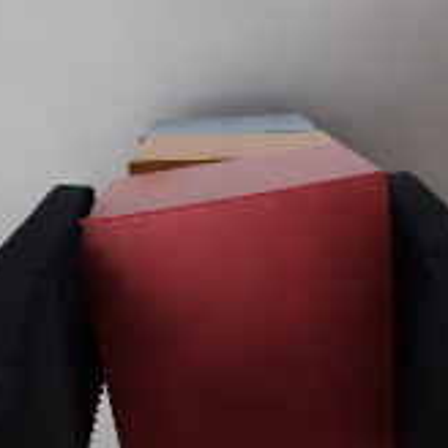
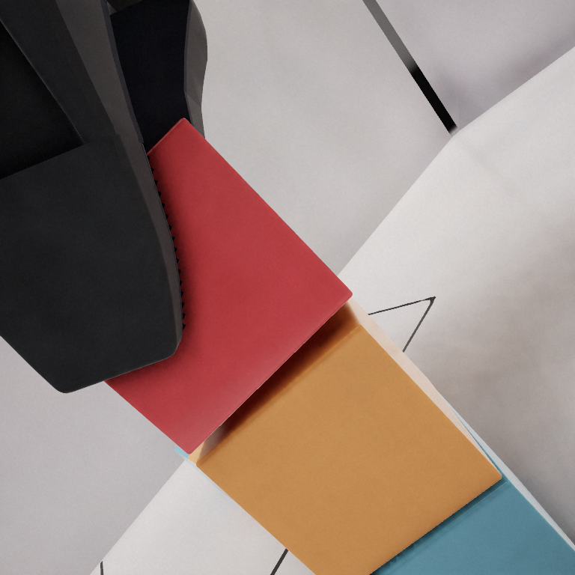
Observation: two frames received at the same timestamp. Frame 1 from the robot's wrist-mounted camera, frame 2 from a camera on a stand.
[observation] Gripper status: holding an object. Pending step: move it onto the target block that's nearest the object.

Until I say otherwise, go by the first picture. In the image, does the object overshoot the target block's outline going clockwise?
No.
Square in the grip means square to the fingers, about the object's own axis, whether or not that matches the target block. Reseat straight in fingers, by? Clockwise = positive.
+8°
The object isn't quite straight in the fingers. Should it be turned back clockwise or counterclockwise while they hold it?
It should be turned back clockwise, 8 degrees.
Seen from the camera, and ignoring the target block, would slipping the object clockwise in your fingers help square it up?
Yes
